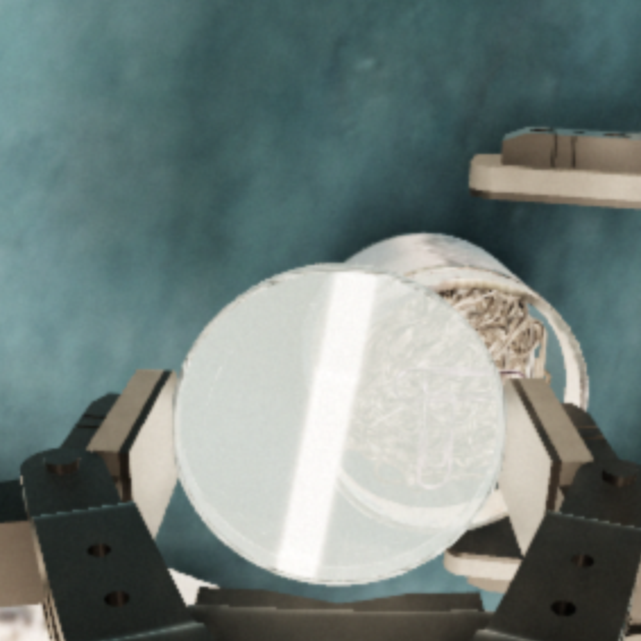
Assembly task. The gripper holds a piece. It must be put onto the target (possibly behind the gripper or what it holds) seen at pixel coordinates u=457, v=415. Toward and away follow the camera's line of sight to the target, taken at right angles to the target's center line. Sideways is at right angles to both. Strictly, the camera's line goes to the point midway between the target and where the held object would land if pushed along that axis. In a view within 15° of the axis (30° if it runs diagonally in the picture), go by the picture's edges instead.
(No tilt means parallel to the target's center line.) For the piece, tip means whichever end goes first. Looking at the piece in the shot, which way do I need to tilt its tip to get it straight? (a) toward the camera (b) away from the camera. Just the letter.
a
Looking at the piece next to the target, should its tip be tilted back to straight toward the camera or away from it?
Its tip should be tilted back toward the camera.
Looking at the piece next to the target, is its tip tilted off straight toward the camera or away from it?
Its tip is tilted off away from the camera.
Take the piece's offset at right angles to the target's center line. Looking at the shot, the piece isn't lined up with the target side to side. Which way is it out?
Left
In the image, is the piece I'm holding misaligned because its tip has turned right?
Yes
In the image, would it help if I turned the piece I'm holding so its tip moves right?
No
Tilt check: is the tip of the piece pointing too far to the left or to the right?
right
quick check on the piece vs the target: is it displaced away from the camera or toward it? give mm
toward the camera, 12 mm
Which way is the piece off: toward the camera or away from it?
Toward the camera, 12 mm.
